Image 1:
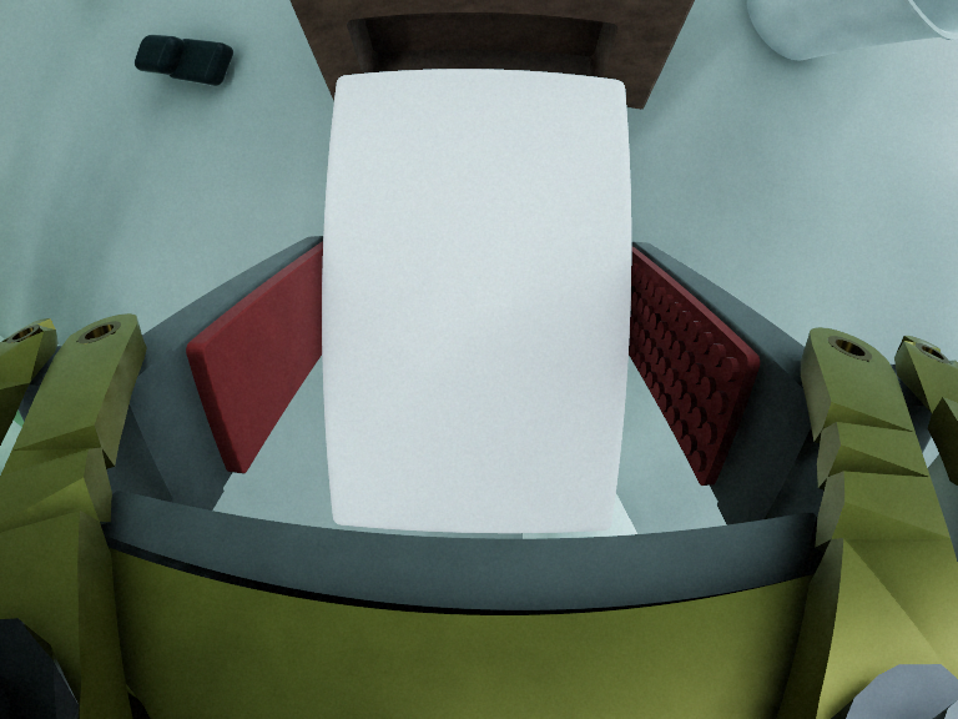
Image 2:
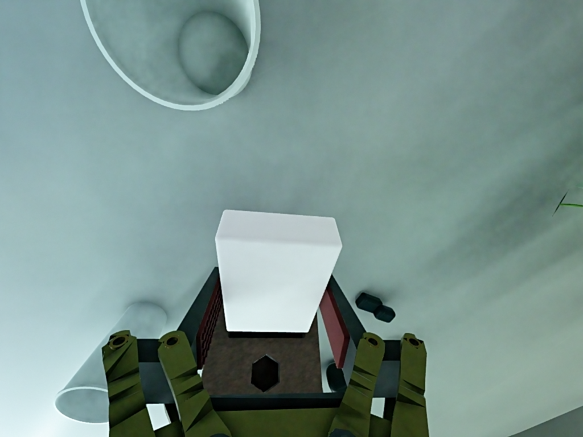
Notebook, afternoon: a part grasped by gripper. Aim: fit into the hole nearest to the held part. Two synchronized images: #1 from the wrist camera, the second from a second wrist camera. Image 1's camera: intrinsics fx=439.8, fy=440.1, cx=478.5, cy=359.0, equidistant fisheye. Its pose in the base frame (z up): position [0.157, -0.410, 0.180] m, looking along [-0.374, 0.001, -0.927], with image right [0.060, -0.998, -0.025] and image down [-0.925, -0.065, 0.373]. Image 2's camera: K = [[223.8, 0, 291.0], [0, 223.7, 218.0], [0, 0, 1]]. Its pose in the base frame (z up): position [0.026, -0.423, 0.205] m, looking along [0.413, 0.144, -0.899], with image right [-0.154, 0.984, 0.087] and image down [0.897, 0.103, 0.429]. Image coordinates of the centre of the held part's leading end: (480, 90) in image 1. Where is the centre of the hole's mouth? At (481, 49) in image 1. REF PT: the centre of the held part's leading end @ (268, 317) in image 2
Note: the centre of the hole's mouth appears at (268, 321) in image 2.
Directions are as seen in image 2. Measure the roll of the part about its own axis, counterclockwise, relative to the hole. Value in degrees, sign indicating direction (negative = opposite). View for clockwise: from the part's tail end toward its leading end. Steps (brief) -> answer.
Across its leading end, its midline runs from (229, 316) to (307, 318)
Matched to the hole, that would run from (229, 317) to (307, 318)
So it's rolled about 1° clockwise
Answer: -1
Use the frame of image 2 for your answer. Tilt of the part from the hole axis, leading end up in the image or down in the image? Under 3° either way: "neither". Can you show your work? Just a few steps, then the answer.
Leading end at (268, 317)
50 mm back along its center line: (273, 283)
If it were straight, that would be at (273, 302)
The difference has a component of 19.4 px up in the image
At about 1.47 px/mm, that's 19.4 / 1.47 = 13.2 mm
Its tail end leans asin(13.2 / 50) = 15° that way, so its leading end points down in the image
Answer: down
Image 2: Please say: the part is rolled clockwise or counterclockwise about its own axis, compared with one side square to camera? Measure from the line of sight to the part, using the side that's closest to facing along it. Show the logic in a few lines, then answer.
Across its leading end, its midline runs from (229, 316) to (307, 318)
Square to the camera, that would run from (230, 313) to (307, 321)
So it's rolled about 5° counterclockwise
Answer: counterclockwise
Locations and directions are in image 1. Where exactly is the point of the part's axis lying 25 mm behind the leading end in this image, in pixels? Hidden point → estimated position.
(478, 183)
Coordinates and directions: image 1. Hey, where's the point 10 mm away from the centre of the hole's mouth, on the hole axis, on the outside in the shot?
(480, 74)
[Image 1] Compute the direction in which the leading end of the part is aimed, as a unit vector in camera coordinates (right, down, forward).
[0.02, -0.99, -0.12]
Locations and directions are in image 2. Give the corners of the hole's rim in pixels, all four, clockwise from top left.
(231, 305), (304, 307), (305, 338), (227, 337)
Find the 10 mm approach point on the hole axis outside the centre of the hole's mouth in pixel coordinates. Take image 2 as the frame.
(268, 319)
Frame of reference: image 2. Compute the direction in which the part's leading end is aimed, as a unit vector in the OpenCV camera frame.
[-0.13, 0.76, 0.64]
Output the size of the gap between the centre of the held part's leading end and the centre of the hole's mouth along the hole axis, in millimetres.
15.6
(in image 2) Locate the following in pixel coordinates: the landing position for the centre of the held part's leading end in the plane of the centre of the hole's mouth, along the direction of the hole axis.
(267, 321)
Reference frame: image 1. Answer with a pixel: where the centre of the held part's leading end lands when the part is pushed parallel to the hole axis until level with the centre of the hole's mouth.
(482, 50)
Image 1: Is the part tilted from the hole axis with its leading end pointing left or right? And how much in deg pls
1° left
